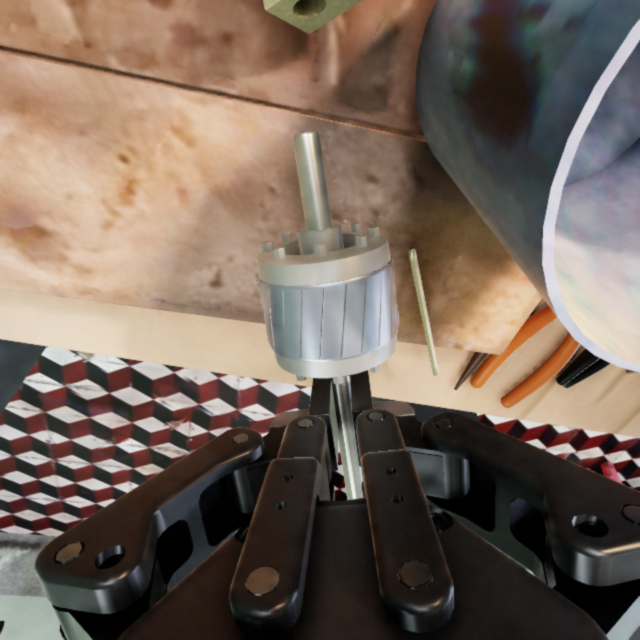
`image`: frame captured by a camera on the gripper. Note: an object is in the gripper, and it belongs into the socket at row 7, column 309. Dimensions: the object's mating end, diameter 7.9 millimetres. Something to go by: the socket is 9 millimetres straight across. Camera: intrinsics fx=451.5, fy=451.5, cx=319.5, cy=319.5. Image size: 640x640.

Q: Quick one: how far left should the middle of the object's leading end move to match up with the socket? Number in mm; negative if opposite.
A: -7.3
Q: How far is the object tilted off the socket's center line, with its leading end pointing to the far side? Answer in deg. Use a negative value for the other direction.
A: -16
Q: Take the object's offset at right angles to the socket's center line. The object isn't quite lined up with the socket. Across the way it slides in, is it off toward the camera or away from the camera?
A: away
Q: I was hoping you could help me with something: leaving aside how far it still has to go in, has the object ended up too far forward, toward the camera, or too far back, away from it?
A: back
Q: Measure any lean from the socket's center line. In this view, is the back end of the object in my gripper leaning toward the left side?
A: Yes
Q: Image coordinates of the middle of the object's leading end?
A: [305, 132]
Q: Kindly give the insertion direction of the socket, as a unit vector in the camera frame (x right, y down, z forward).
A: [-0.18, -0.98, -0.08]
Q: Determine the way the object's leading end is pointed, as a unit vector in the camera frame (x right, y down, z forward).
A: [-0.14, -0.92, -0.35]
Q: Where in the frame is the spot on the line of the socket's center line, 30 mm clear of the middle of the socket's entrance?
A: [329, 121]
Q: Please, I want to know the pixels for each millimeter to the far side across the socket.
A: 2.3
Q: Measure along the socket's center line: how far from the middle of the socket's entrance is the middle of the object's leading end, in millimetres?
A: 28.4 mm
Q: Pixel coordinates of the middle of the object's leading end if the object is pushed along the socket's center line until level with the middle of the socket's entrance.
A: [287, 33]
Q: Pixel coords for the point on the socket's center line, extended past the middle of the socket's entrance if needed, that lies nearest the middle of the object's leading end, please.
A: [328, 115]
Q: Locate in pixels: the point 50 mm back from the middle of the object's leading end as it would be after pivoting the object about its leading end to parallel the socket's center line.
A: [336, 300]
